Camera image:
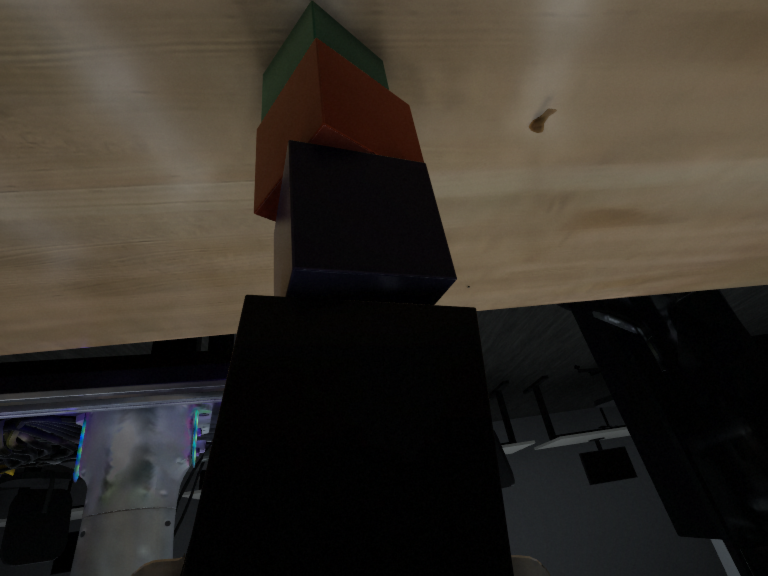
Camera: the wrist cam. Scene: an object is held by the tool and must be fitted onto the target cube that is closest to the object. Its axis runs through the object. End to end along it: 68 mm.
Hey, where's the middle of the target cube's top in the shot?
(358, 315)
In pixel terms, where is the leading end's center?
(357, 347)
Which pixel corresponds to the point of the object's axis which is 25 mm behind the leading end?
(354, 420)
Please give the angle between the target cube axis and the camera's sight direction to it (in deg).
64
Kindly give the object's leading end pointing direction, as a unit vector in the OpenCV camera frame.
[0.00, -0.84, 0.54]
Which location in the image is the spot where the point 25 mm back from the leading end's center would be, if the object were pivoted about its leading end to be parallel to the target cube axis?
(365, 420)
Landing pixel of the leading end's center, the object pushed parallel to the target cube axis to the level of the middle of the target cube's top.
(355, 332)
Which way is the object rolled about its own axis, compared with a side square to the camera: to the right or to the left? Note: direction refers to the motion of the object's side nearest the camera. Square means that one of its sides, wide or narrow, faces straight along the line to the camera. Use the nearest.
right
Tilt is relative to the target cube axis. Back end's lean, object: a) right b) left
b
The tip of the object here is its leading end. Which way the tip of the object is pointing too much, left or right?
It points too much to the right.
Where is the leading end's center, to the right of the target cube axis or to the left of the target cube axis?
left
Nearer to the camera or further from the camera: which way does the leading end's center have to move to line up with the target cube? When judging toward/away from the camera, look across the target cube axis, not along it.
nearer
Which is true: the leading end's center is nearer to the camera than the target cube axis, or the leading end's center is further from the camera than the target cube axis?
further
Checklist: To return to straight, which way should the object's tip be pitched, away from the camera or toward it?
The tip should be pitched 3° toward the camera.
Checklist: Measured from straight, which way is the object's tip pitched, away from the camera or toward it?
The tip is pitched 3° away from the camera.
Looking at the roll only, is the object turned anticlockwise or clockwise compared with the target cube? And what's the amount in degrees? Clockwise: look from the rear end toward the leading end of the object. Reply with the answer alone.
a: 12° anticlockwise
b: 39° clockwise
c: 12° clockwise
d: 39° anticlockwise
a
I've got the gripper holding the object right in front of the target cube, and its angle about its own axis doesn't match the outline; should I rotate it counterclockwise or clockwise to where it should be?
Rotate it 12° clockwise.
